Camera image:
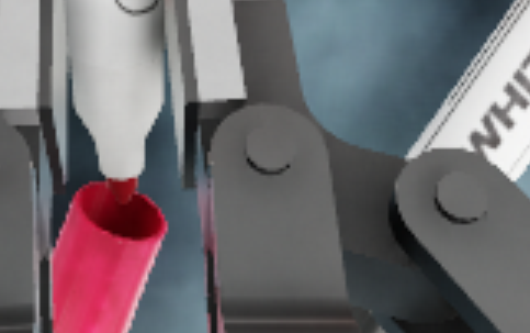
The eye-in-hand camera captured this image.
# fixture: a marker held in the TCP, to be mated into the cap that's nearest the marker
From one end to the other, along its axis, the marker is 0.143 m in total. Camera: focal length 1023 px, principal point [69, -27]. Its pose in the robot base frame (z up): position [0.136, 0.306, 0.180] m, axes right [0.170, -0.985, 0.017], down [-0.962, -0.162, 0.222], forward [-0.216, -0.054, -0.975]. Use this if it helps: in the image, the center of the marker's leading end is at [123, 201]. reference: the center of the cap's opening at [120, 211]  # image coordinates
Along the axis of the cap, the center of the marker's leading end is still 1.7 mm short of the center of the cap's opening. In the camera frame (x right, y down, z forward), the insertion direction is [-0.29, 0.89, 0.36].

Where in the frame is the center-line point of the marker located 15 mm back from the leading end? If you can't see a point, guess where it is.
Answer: [119, 114]
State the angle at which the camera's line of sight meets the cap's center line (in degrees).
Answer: 58
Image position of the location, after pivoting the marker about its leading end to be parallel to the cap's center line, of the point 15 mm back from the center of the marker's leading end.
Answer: [155, 118]
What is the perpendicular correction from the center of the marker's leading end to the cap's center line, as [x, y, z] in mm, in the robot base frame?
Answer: [-0.1, -0.2, 0.2]
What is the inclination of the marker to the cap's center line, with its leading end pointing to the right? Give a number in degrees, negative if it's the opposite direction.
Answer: 20
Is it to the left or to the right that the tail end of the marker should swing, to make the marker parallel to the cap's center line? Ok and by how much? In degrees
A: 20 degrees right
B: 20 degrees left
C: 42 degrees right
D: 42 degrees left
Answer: A
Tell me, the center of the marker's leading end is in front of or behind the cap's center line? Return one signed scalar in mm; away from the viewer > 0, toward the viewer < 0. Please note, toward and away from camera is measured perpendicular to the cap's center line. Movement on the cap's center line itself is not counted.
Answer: 0
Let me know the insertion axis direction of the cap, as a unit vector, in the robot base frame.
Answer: [-0.98, 0.13, -0.16]
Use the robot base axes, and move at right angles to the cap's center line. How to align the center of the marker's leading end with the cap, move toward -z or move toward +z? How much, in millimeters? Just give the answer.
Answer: 0 mm
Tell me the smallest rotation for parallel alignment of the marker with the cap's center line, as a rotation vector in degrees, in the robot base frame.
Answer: [3, 1, -20]
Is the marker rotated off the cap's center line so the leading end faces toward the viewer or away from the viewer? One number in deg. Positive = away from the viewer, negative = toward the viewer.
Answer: 6
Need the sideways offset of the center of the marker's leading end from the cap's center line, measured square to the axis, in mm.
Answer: 0
